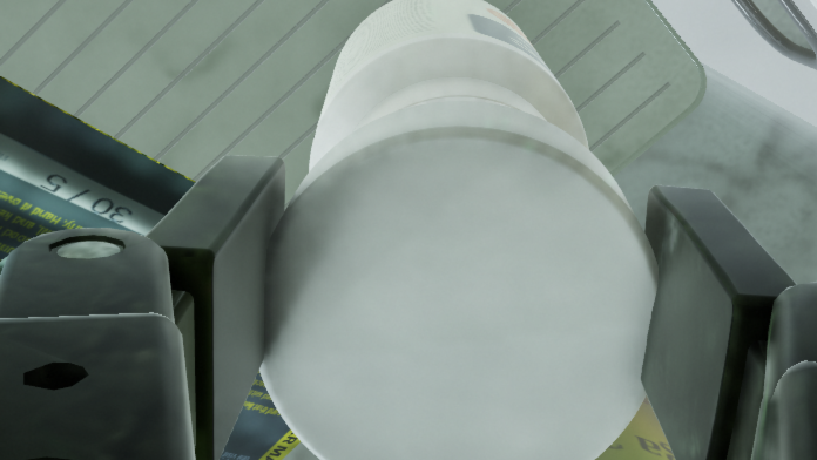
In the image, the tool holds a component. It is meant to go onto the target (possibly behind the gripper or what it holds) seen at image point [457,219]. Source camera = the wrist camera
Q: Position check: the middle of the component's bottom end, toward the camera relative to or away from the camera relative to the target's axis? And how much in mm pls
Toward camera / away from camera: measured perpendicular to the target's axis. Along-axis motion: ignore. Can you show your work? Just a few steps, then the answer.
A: Leading end at [457, 282], target at [457, 219]
Gap along the axis ≈ 36.0 mm
Pushed straight on, it lands at [445, 195]
Its miss has a component of 25.6 px toward the camera
Scale that way ≈ 5.86 px/mm
Offset = 25.6 / 5.86 = 4.4 mm
Final answer: 4.4 mm toward

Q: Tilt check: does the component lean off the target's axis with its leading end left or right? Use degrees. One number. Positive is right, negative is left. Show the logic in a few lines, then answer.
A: Leading end at [457, 282]
10 mm back along its center line: [457, 313]
If it were straight, that would be at [462, 315]
The difference has a component of 4.6 px left
At about 8.49 px/mm, that's 4.6 / 8.49 = 0.5 mm
Its rear end leans asin(0.5 / 10) = 3° that way, so its leading end points right
Final answer: 3

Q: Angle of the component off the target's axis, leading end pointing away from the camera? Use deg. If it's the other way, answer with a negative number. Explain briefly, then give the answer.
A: If it were straight, the component would be seen about 23° from end-on
It's seen about 21° from end-on
Its rear end leans 23 - 21 = 2° toward the camera, so its leading end points away from the camera
Final answer: 2
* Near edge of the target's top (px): [438, 95]
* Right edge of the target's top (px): [582, 199]
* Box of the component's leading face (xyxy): [273, 100, 642, 444]
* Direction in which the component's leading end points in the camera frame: [0.01, -0.32, 0.95]
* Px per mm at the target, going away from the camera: 5.8
